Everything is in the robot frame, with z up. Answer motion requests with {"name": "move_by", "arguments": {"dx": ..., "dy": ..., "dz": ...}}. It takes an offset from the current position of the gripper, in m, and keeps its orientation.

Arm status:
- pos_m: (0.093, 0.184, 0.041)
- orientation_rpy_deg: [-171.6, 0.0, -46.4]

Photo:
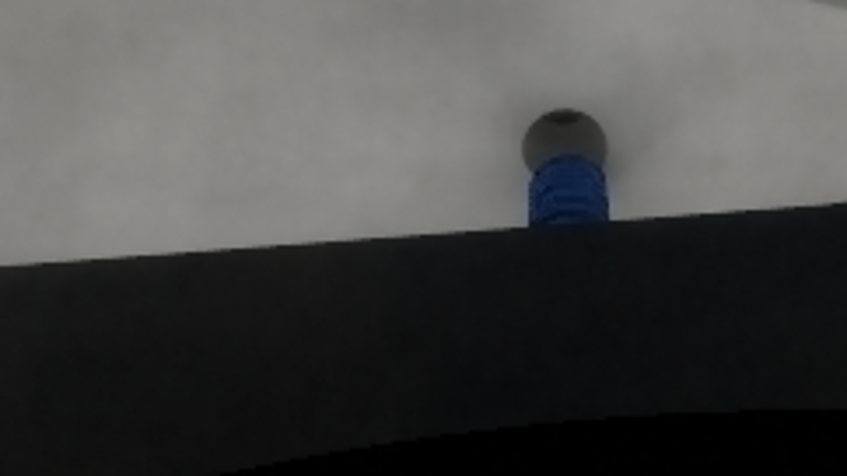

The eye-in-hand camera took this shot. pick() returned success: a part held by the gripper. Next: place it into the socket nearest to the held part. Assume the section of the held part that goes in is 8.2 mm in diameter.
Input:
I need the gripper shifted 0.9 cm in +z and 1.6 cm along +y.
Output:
{"name": "move_by", "arguments": {"dx": 0.000, "dy": 0.016, "dz": 0.009}}
